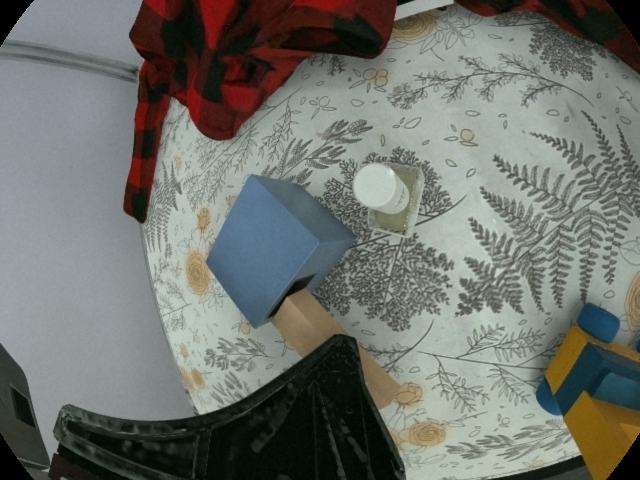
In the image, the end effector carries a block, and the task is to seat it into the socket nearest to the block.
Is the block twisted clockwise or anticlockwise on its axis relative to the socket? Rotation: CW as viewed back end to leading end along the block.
Anticlockwise
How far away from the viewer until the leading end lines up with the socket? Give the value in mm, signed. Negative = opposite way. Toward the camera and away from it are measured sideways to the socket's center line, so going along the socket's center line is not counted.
-1
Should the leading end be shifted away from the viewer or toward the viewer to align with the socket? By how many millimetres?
1 mm toward
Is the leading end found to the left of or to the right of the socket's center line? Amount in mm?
5 mm left
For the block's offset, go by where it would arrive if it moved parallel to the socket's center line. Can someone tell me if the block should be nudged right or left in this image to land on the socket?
It should be nudged right.
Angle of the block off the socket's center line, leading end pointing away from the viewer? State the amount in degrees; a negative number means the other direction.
1
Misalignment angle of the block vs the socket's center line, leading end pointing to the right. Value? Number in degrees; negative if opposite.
1
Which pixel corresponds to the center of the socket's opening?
[291, 296]
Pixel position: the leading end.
[287, 305]
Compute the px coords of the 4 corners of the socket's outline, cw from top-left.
[295, 282], [314, 275], [288, 308], [267, 317]
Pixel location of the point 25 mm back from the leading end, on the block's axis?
[317, 338]
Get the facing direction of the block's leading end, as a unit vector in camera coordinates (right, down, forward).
[-0.67, -0.66, 0.35]
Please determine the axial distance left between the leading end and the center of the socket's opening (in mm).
2
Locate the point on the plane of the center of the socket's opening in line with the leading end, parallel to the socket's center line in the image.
[285, 302]
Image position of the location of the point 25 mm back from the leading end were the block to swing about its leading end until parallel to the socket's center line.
[317, 338]
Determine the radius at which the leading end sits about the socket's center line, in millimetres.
5
